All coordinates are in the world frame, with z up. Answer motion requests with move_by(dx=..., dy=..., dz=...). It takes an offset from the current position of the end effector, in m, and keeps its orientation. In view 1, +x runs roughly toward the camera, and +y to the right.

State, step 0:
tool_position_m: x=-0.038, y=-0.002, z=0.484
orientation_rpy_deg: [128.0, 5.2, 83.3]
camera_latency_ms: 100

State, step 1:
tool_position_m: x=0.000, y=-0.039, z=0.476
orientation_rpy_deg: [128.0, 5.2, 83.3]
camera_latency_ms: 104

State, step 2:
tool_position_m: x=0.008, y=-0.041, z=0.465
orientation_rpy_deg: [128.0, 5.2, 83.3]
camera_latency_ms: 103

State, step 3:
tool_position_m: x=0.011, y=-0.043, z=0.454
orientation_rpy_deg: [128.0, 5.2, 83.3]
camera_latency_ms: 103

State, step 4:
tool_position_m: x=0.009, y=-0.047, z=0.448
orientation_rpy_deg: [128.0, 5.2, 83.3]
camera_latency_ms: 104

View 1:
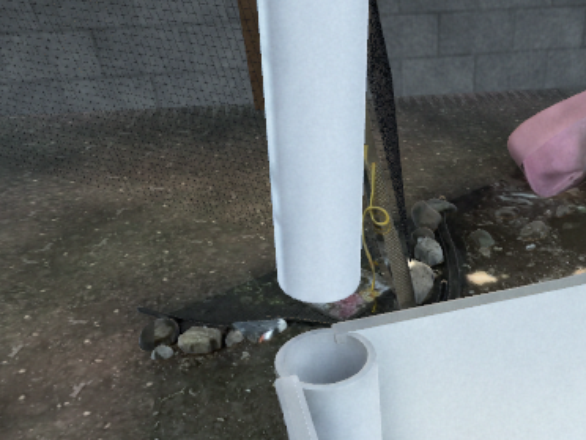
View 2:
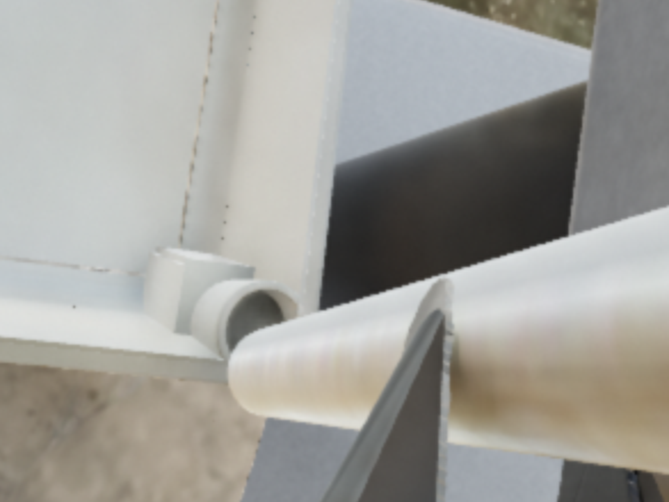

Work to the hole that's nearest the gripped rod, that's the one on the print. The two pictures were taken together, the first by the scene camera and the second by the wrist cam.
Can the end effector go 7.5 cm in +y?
move_by(dx=0.000, dy=0.075, dz=0.000)

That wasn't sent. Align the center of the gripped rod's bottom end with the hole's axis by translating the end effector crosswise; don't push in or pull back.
move_by(dx=0.007, dy=0.000, dz=0.000)
